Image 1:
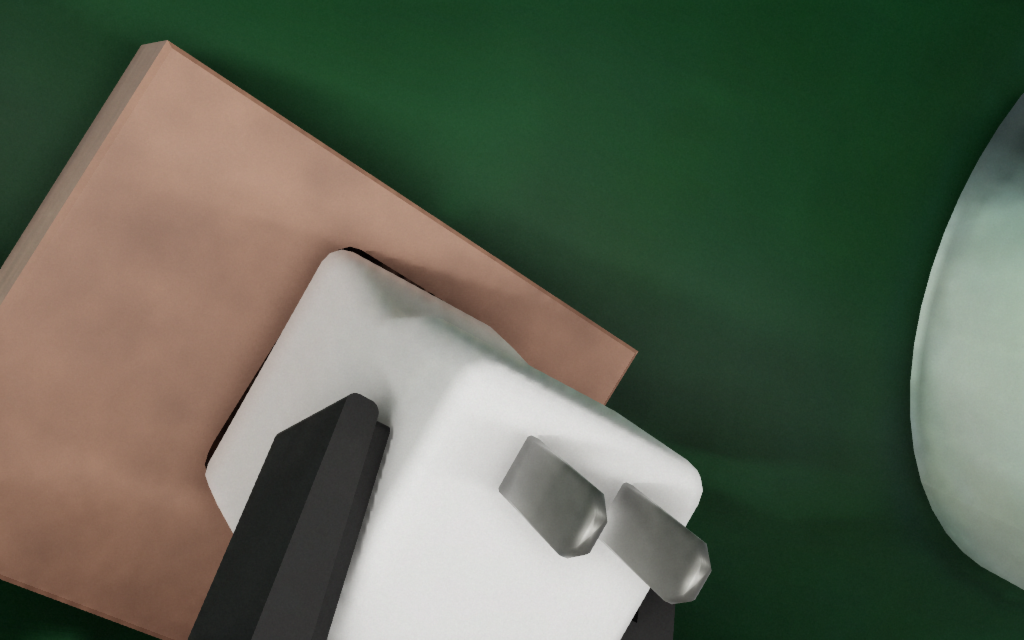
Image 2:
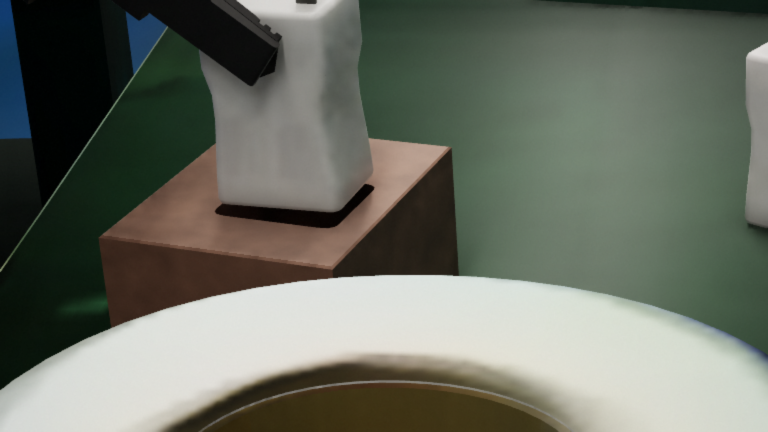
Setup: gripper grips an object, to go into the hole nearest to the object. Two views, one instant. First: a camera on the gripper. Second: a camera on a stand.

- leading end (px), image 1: [355, 402]
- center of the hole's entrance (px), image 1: [359, 403]
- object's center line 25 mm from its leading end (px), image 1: [400, 460]
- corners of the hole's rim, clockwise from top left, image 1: [341, 237], [508, 340], [375, 555], [194, 472]
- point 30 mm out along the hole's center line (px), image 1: [417, 470]
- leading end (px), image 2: [297, 189]
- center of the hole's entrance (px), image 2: [295, 199]
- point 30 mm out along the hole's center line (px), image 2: [286, 109]
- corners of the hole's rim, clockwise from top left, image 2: [210, 214], [259, 171], [378, 185], [333, 229]
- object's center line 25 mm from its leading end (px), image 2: [289, 114]
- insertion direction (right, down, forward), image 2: [0.07, 0.91, 0.42]
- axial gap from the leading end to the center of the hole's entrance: 2.7 mm
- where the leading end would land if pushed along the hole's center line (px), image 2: [298, 197]
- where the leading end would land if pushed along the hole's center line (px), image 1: [350, 397]
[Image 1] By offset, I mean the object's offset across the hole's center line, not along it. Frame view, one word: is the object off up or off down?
up
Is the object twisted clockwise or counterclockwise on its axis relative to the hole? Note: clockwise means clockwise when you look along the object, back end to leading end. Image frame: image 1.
counterclockwise
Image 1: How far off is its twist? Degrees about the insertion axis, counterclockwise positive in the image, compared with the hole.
+3.0
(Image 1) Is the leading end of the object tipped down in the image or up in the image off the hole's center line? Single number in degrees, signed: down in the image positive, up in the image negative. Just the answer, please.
-0.8
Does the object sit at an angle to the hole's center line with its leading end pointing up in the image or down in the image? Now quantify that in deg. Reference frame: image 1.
0.8 deg up
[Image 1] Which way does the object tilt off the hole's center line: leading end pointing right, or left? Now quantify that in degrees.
0.9 deg right
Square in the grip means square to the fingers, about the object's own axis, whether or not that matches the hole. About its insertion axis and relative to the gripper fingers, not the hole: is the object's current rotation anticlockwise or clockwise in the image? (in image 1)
anticlockwise
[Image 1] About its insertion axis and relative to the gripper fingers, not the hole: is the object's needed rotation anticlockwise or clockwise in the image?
clockwise
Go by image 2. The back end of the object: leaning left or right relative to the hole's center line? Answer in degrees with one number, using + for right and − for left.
-0.9
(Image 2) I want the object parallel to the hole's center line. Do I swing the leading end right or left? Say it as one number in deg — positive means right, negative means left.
-0.9
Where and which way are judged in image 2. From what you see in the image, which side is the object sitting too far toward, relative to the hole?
The right
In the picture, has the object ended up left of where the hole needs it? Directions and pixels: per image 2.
No
